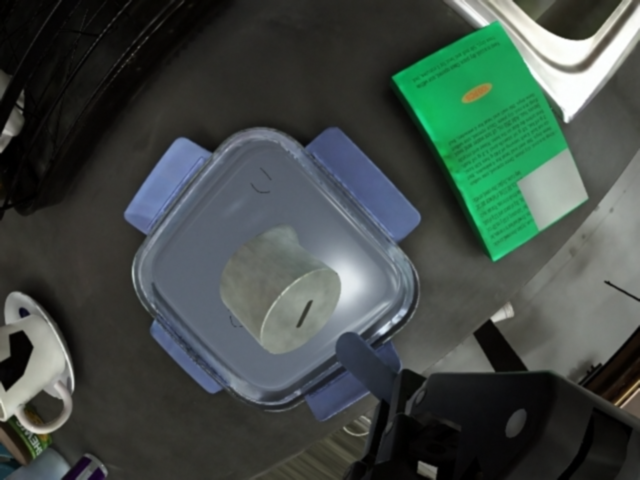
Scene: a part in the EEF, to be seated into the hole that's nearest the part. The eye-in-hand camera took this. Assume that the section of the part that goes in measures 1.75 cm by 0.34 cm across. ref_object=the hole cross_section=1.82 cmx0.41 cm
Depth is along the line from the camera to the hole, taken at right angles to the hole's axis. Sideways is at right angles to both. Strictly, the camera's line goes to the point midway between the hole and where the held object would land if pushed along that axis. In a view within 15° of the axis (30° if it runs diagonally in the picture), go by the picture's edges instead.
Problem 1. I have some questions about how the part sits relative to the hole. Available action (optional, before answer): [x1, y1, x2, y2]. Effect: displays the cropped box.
[270, 270, 400, 400]
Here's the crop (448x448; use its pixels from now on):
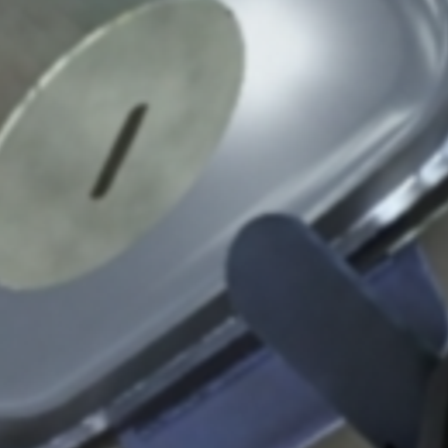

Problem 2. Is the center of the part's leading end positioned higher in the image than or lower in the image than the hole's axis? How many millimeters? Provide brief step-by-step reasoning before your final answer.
Leading end at [238, 237], hole at [118, 152]
Gap along the axis ≈ 25.2 mm
Pushed straight in, it lands at [121, 136]
Its miss has a component of 13.8 px up in the image
Scale that way ≈ 6.48 px/mm
Offset = 13.8 / 6.48 = 2.1 mm
=> 2.1 mm higher

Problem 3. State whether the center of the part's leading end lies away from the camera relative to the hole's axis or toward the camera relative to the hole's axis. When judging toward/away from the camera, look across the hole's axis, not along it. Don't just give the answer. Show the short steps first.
Leading end at [238, 237], hole at [118, 152]
Gap along the axis ≈ 25.2 mm
Pushed straight in, it lands at [121, 136]
Its miss has a component of 8.0 px toward the camera
Scale that way ≈ 3.2 px/mm
Offset = 8.0 / 3.2 = 2.5 mm
=> toward
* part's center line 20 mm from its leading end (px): [333, 327]
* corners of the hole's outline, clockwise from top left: [133, 105], [150, 103], [104, 197], [87, 200]
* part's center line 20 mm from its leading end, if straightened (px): [341, 324]
